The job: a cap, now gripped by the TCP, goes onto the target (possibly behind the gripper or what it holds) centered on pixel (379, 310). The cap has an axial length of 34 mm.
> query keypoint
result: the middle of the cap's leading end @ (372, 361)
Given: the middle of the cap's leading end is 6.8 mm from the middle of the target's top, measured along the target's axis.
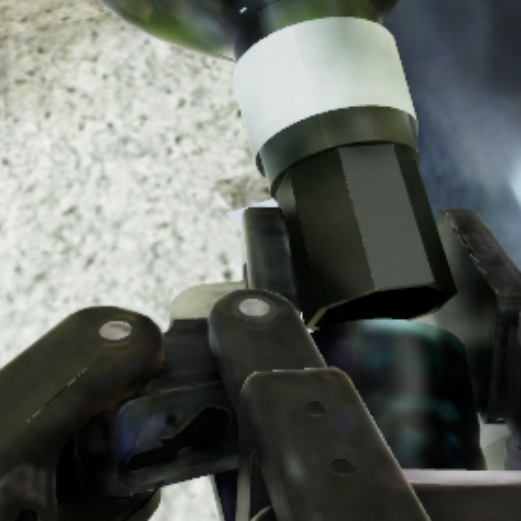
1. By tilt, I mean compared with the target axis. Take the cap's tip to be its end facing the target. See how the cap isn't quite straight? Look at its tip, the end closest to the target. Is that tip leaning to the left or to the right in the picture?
Right
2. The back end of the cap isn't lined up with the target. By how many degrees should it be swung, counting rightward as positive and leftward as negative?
+8°
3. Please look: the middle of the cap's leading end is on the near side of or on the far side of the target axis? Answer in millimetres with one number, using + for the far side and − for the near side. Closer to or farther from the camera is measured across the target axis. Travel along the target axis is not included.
+4.4
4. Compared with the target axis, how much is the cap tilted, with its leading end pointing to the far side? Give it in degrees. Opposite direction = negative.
+12
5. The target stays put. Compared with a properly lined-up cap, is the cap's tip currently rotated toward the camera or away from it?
The tip is rotated 12° away from the camera.
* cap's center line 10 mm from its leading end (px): (378, 420)
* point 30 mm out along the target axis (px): (431, 503)
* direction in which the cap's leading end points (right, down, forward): [0.01, -0.76, 0.65]
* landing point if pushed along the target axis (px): (362, 322)
